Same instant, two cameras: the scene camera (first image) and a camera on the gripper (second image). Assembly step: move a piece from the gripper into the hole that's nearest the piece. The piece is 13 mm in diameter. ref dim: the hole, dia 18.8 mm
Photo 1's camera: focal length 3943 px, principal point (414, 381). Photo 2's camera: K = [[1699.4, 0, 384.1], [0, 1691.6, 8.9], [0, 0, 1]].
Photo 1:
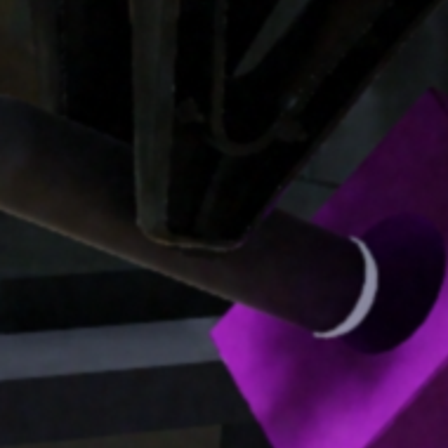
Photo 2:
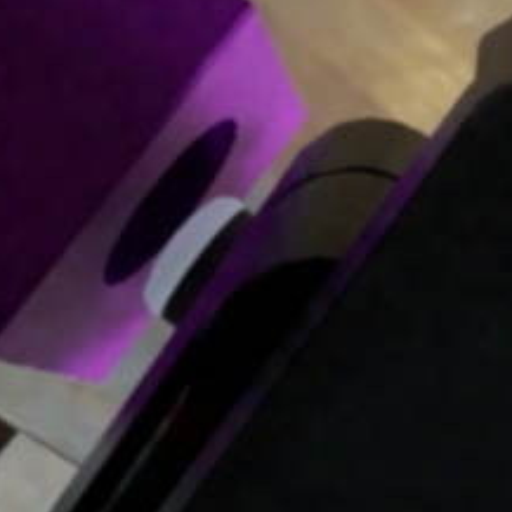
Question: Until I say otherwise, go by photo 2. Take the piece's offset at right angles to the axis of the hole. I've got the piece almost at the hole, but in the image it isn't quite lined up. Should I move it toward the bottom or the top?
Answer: top
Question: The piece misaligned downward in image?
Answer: Yes
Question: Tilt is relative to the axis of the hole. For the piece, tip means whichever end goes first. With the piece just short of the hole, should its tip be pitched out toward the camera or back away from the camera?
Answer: Back away from the camera
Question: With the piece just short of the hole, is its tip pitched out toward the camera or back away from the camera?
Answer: Out toward the camera
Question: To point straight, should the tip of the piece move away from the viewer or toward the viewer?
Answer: away
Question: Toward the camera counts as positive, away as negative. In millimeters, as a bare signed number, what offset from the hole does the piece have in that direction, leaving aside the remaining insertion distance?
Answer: -4.6
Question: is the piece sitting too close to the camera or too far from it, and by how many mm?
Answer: too far from the camera, 4.6 mm
